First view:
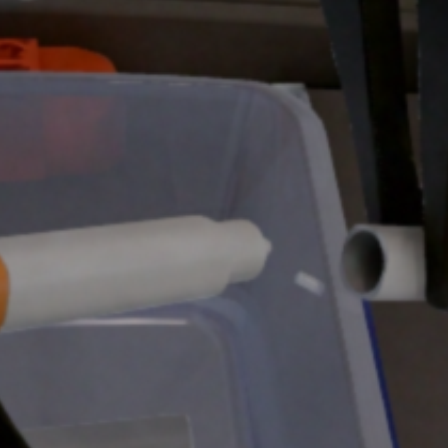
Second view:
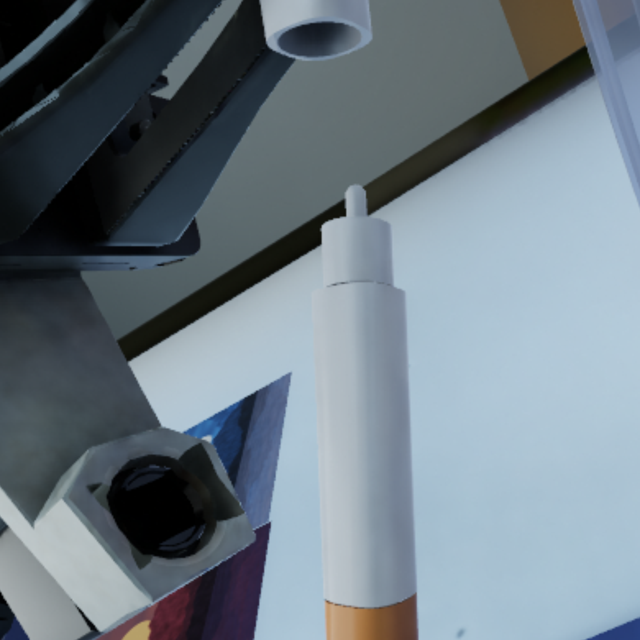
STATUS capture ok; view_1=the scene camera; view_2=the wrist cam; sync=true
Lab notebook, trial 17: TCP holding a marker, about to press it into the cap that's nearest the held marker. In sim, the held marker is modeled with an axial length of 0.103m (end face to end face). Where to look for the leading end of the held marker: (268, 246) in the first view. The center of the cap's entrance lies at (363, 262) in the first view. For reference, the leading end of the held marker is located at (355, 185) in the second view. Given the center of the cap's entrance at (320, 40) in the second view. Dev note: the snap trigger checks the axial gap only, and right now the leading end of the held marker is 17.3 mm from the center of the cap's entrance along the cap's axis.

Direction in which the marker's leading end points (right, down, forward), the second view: [-0.04, -1.00, -0.03]
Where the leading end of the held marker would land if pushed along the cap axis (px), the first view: (347, 248)
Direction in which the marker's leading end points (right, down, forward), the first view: [0.65, -0.11, 0.75]
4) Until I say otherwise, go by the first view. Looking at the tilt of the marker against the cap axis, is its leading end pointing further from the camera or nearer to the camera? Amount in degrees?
12° further
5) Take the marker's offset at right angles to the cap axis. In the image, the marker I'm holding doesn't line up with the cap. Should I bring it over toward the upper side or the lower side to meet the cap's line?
lower
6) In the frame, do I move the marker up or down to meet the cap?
down
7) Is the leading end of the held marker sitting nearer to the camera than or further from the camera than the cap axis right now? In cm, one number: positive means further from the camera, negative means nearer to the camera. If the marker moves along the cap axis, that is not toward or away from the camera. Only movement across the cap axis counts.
+0.45
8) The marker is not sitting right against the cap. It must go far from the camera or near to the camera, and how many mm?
Near to the camera, by 4.5 mm.
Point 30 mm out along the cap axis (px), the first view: (221, 258)
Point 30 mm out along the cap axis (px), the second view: (351, 276)
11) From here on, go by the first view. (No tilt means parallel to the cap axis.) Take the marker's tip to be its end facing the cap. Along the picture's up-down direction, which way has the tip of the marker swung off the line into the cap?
Upward
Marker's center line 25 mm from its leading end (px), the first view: (162, 261)
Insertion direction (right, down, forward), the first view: [0.79, 0.01, 0.61]
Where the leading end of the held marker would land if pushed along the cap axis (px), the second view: (338, 52)
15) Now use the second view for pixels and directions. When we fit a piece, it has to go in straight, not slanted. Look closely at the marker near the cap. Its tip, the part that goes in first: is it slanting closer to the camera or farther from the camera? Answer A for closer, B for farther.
B
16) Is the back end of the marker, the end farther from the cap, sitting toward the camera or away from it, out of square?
Toward the camera
